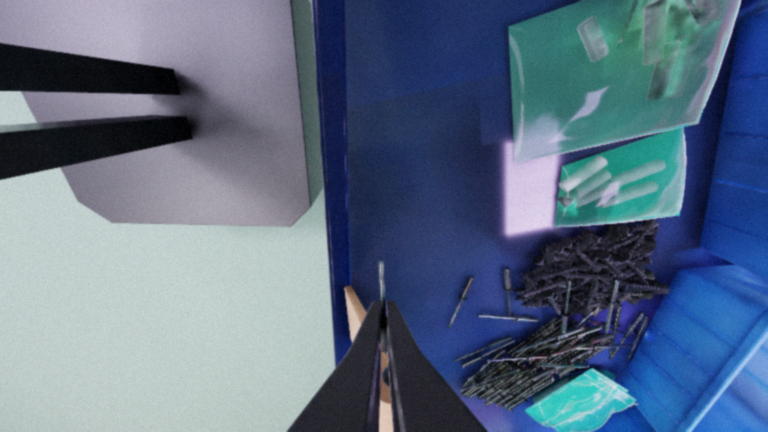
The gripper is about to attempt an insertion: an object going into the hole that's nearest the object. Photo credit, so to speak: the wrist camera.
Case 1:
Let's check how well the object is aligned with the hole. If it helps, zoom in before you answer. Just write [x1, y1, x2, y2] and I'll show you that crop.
[330, 290, 470, 430]
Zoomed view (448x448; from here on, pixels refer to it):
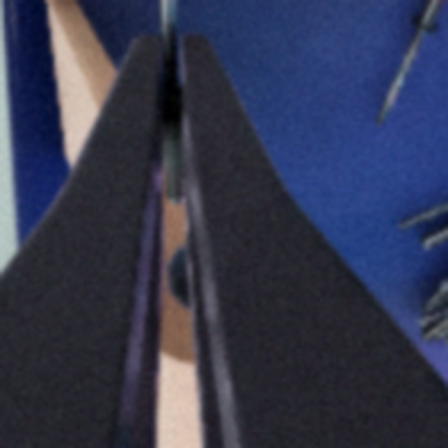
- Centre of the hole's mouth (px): (202, 274)
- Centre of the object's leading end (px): (177, 198)
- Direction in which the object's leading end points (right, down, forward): [0.04, 0.91, 0.42]
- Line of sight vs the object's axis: 37 degrees
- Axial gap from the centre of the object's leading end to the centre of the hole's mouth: 11.1 mm
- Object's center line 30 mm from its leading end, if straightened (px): (170, 34)
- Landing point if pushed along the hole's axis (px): (179, 249)

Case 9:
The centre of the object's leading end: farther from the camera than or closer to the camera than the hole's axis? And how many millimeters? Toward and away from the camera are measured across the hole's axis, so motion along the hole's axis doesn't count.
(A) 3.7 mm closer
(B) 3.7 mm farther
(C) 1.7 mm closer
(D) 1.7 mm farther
B

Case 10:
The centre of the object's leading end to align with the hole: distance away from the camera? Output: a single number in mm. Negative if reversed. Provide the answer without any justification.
-3.7

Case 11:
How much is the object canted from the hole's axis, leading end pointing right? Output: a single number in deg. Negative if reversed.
0
